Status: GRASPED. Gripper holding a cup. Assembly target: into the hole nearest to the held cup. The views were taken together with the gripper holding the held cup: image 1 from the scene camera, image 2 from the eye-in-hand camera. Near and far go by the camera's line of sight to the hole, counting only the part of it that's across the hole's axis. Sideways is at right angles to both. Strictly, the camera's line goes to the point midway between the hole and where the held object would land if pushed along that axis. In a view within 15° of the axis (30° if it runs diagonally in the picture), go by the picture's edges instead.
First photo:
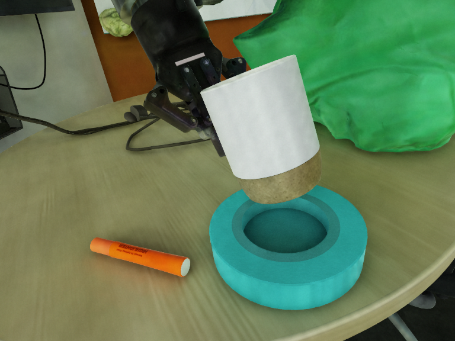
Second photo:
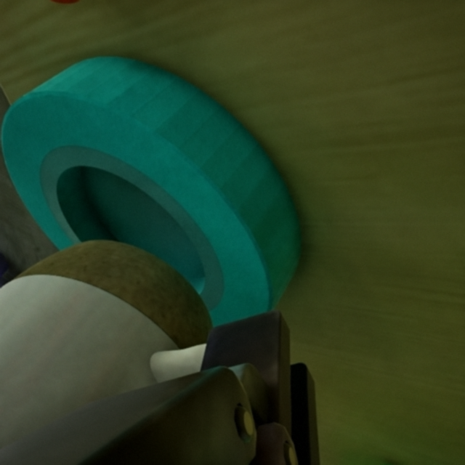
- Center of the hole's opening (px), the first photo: (283, 220)
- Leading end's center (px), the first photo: (283, 184)
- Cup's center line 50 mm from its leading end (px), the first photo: (268, 139)
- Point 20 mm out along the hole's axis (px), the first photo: (283, 204)
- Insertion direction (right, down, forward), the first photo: [0.12, 0.86, 0.50]
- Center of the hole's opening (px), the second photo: (128, 240)
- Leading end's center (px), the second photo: (132, 311)
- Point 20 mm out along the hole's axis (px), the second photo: (100, 270)
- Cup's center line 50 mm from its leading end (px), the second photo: (61, 411)
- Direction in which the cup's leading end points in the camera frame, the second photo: [0.30, -0.53, 0.79]
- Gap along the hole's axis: 28 mm
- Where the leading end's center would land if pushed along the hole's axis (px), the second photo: (169, 265)
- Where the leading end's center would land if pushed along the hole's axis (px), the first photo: (284, 206)

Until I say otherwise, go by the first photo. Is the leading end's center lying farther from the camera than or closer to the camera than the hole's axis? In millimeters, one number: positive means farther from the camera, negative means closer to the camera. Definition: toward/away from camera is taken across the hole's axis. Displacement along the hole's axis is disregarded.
23

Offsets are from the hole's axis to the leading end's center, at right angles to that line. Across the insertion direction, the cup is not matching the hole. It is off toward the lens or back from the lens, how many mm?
Back from the lens, 23 mm.

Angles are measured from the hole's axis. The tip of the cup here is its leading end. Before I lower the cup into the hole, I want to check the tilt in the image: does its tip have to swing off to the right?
No

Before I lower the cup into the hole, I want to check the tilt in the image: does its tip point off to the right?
Yes

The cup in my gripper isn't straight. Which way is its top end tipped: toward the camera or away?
Away from the camera.

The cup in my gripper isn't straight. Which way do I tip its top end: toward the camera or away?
Toward the camera.

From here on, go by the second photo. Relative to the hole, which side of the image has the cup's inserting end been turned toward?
Left

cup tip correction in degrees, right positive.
2

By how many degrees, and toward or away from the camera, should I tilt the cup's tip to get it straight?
17 degrees, toward the camera.

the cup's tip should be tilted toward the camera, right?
yes
